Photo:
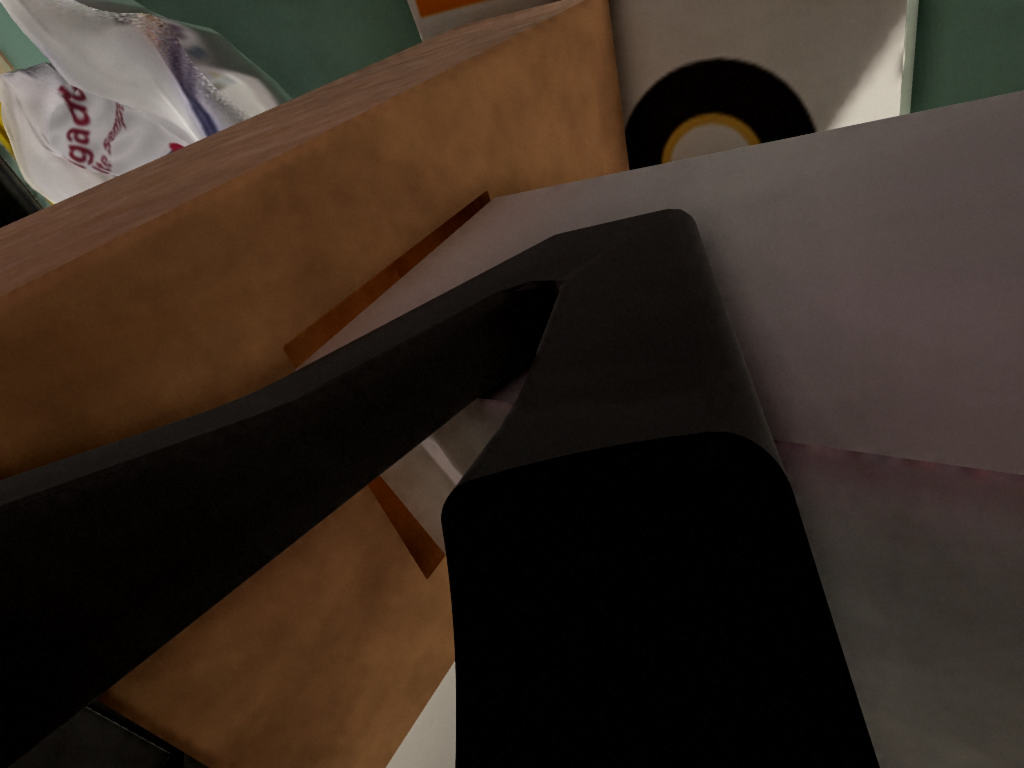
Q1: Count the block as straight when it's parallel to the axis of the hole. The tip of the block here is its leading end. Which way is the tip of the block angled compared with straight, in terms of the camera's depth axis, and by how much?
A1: Away from the camera, 11°
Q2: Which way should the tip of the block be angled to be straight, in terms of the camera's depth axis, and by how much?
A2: Toward the camera, 11°
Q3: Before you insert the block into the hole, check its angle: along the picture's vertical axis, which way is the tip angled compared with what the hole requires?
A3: Down
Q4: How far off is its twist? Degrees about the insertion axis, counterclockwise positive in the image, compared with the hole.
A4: +3
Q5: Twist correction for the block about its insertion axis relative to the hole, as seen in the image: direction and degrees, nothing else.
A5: clockwise 3°
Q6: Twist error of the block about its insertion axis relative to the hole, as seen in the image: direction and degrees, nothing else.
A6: counterclockwise 3°
